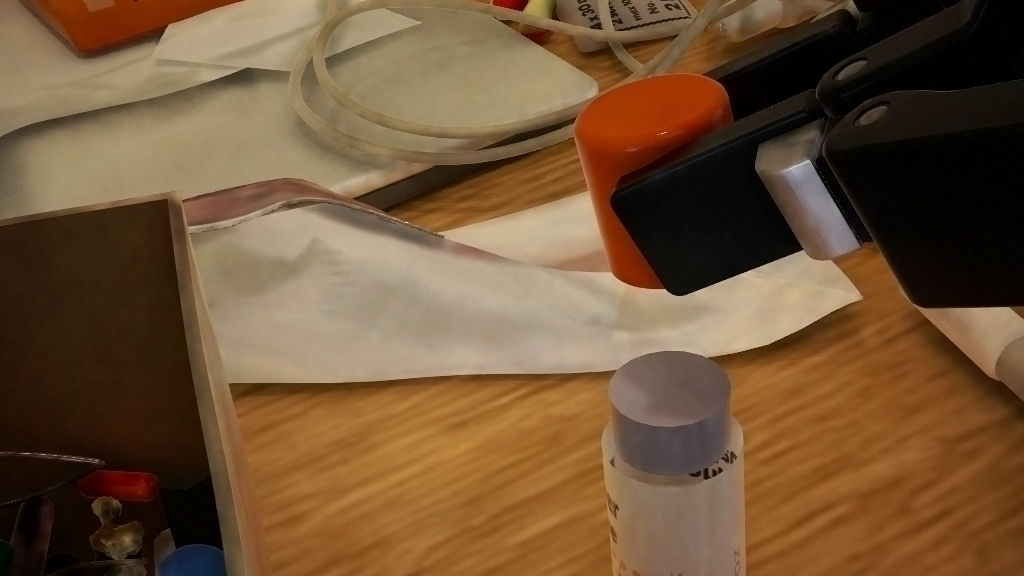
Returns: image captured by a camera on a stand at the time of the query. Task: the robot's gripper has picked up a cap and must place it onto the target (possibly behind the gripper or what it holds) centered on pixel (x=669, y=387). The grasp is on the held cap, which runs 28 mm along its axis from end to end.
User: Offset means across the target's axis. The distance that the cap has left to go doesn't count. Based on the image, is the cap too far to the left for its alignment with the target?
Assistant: No

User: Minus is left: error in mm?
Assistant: 3.6 mm

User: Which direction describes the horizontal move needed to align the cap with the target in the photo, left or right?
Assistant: Left

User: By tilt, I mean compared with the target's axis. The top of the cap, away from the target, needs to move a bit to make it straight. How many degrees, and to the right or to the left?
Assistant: 10° to the right

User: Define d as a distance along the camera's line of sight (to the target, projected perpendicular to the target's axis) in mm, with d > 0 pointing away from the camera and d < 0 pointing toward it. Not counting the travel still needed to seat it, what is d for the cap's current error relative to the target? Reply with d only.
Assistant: 12.9

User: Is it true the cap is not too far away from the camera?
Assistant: No

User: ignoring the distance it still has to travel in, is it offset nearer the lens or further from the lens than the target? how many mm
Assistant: further from the lens, 12.9 mm

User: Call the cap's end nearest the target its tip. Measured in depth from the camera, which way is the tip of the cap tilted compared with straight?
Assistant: Toward the camera

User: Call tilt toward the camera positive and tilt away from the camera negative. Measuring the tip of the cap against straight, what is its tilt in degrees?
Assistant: +4°
